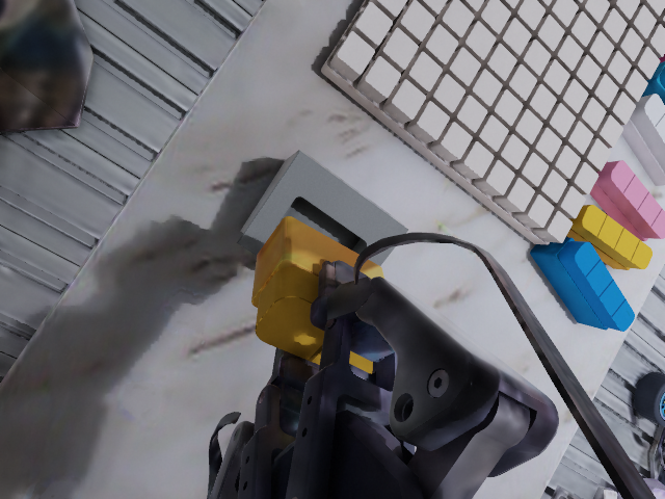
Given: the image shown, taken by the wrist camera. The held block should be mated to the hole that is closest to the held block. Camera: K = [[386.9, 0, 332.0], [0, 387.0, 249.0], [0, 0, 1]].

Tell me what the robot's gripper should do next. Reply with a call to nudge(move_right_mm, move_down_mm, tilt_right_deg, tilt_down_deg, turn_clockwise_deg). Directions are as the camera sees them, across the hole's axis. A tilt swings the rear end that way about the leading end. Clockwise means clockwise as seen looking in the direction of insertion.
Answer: nudge(2.5, 7.9, -1, -18, 2)

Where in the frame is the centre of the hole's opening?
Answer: [321, 237]

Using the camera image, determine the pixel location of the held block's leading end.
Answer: [321, 263]

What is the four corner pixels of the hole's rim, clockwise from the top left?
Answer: [298, 194], [369, 243], [342, 278], [272, 231]

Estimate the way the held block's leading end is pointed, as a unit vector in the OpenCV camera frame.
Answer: [-0.07, -0.56, 0.83]

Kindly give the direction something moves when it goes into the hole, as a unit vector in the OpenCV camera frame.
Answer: [-0.06, -0.28, 0.96]

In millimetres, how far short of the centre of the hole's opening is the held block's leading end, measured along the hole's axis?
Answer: Hard to tell when looking along the axis: roughly 82 to 113 mm. A look from the side would settle it.

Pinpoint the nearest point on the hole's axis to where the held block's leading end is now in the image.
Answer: [326, 277]

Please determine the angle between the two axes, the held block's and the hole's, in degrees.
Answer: 18
